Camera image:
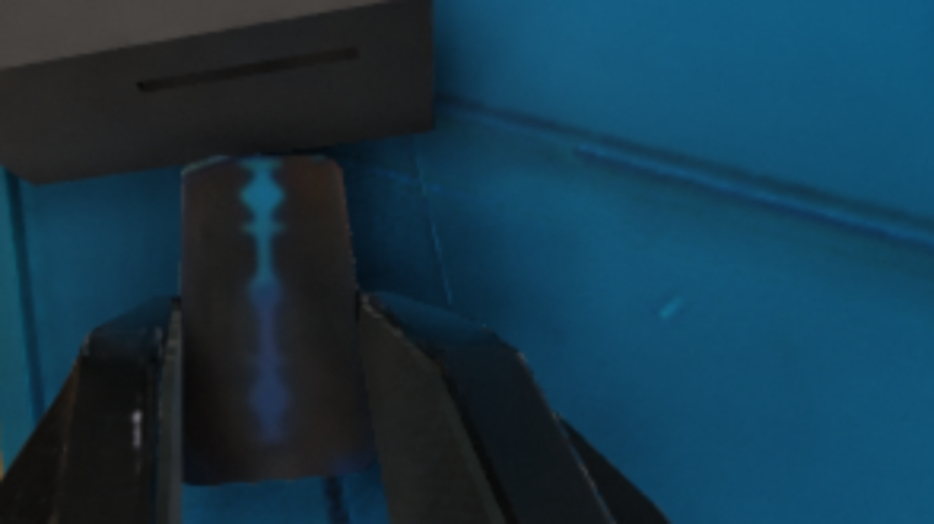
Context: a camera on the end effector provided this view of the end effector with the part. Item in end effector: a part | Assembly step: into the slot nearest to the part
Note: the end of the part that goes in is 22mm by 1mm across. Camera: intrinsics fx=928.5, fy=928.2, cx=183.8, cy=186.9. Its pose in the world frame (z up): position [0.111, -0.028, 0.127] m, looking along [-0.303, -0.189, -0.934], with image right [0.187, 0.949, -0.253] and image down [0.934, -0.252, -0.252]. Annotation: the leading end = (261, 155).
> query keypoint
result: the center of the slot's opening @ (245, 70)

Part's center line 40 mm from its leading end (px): (272, 476)
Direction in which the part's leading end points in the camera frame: [0.00, -0.91, 0.42]
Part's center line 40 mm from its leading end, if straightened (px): (291, 478)
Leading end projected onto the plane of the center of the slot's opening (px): (259, 133)
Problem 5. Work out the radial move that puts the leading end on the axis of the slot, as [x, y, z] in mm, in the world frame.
[0.3, 2.3, 21.1]
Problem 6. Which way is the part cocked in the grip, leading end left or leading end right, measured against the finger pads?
Right
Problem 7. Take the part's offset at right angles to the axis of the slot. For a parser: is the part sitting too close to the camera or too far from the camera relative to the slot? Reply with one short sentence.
It is too far from the camera.
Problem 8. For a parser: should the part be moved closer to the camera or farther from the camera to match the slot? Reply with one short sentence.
It should be moved closer to the camera.
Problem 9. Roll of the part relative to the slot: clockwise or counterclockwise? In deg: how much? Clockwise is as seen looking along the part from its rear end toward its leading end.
Clockwise, 14 degrees
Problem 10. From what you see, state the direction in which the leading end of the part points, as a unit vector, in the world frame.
[-0.97, 0.15, -0.16]
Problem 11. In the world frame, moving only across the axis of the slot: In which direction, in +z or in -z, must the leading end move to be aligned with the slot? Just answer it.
+z
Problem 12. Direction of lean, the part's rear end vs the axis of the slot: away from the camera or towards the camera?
Towards
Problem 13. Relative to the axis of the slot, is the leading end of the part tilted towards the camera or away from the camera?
Away
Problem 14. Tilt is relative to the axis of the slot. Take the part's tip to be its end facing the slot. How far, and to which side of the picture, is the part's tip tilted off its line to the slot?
3° to the right
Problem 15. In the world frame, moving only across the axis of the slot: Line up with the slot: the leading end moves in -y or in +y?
+y
